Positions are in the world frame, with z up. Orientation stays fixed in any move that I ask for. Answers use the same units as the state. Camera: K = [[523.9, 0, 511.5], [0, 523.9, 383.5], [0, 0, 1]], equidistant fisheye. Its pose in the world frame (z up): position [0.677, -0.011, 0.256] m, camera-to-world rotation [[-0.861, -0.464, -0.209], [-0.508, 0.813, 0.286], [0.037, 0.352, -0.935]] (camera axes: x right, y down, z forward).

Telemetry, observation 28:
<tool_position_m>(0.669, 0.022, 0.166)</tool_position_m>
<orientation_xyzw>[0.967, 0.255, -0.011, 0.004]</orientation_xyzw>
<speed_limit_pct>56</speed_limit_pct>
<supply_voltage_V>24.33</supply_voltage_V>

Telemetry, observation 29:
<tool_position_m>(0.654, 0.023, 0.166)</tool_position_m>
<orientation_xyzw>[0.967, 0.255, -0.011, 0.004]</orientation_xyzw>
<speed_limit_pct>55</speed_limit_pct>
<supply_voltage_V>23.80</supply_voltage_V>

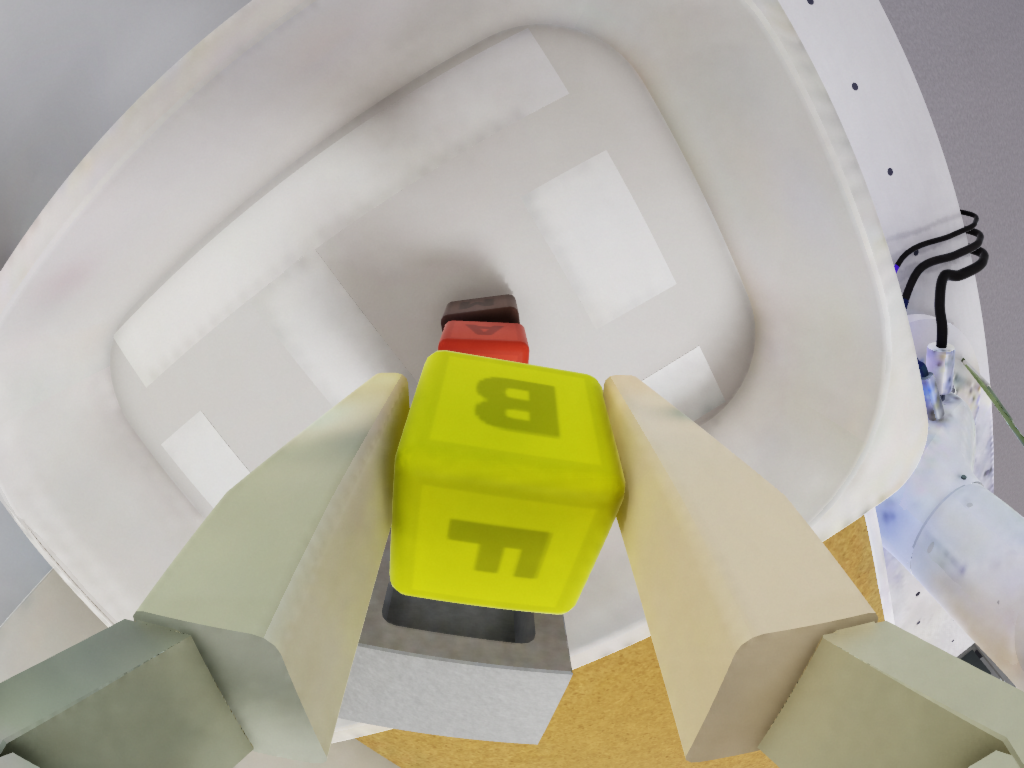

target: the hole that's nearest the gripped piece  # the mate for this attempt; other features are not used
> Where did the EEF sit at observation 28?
(0.669, 0.022, 0.166)
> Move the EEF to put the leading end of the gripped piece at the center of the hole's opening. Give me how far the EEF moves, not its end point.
(-0.008, 0.027, -0.017)
